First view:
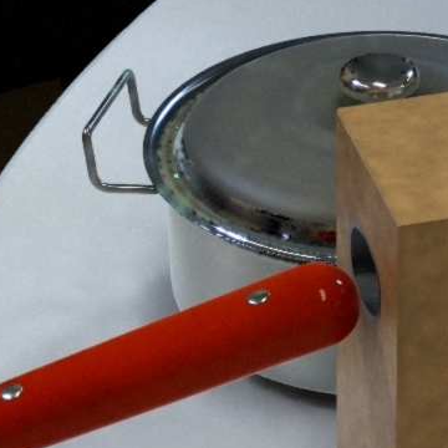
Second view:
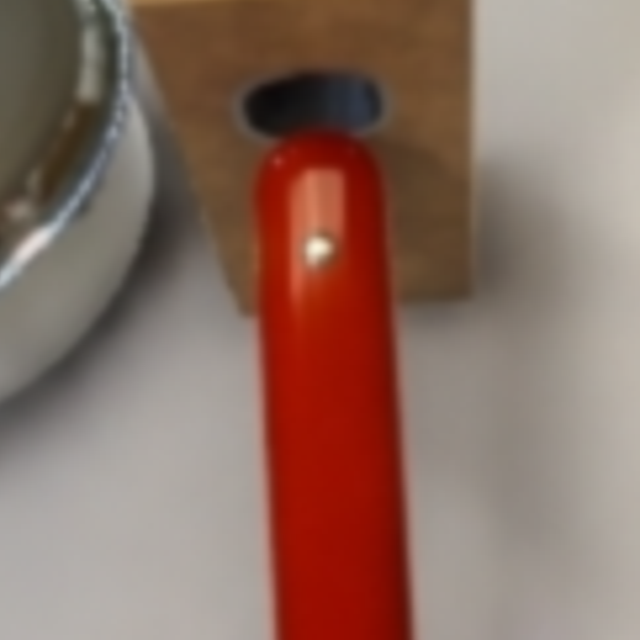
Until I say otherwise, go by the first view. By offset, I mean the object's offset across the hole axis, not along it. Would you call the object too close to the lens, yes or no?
No

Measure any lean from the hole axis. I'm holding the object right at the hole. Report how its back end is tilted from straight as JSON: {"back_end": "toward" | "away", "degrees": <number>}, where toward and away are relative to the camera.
{"back_end": "away", "degrees": 8}

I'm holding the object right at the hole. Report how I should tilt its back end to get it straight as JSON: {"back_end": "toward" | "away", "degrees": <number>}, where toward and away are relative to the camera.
{"back_end": "toward", "degrees": 8}

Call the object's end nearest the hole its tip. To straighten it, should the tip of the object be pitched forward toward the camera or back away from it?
The tip should be pitched back away from the camera.

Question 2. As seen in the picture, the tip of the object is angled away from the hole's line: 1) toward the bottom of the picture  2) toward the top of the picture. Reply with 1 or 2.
2

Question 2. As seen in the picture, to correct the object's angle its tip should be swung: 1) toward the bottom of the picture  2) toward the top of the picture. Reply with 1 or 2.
1

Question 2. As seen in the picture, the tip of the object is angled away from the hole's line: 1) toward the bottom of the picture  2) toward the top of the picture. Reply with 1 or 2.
2

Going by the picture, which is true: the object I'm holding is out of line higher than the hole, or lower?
lower

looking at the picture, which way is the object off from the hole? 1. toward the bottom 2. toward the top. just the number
1

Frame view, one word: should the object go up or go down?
up
